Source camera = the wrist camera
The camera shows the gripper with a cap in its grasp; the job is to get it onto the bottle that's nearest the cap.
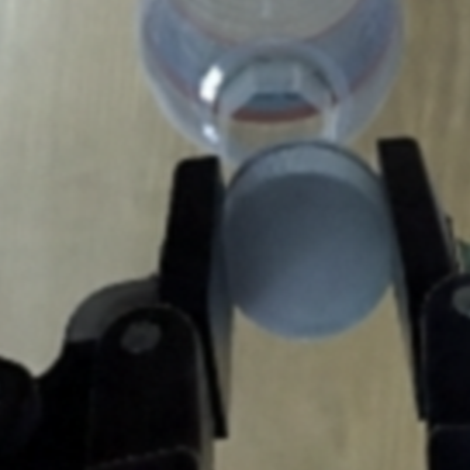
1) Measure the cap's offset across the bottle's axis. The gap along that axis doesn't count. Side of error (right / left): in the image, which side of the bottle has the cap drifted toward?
Right
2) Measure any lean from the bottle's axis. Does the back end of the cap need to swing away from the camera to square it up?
Yes
